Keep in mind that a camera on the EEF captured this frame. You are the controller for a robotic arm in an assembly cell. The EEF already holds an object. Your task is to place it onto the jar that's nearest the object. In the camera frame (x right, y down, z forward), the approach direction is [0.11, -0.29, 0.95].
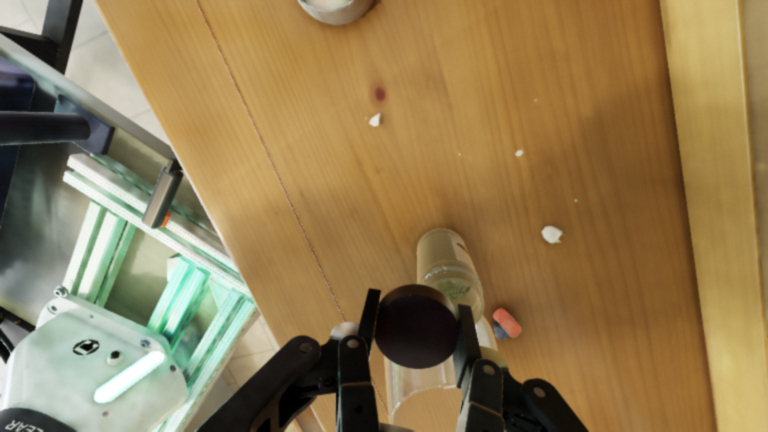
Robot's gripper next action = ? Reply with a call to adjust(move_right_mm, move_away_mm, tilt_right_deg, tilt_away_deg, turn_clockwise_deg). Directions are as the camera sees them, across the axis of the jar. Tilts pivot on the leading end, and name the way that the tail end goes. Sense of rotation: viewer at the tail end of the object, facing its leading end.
adjust(21.1, 5.2, 0, 1, 0)
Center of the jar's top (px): [451, 306]
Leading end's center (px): [415, 320]
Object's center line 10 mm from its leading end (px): [415, 331]
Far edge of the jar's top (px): [453, 333]
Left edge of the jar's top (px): [419, 307]
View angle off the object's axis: 35.1 deg
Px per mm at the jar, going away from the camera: 1.4
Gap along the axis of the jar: 19 mm
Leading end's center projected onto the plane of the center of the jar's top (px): [415, 300]
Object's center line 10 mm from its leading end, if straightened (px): [415, 332]
